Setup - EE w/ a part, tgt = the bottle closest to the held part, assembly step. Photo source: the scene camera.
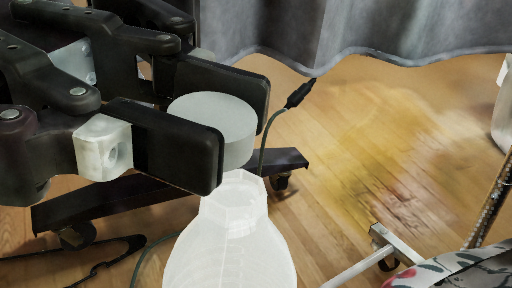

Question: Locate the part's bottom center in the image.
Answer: (210, 144)
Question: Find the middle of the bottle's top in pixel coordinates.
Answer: (234, 188)
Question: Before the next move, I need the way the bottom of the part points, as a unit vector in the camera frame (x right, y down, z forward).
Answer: [-0.13, 0.78, 0.61]
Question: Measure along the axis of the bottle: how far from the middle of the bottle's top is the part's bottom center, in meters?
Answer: 0.0204 m
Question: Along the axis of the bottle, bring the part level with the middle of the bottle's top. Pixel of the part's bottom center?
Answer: (210, 189)
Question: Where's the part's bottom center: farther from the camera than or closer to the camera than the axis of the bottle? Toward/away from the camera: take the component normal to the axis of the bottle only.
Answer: closer
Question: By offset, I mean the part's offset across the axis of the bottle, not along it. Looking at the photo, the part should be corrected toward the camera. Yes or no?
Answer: No
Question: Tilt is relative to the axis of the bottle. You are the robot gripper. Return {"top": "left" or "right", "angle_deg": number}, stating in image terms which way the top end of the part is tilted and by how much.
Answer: {"top": "right", "angle_deg": 3.9}
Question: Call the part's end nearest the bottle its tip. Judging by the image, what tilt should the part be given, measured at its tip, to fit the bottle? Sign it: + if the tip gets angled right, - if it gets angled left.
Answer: 3.9°
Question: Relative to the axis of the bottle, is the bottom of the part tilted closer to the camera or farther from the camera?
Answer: farther
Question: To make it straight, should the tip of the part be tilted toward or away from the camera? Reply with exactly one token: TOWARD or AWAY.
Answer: TOWARD
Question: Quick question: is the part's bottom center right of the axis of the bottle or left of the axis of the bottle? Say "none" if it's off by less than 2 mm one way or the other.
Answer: left
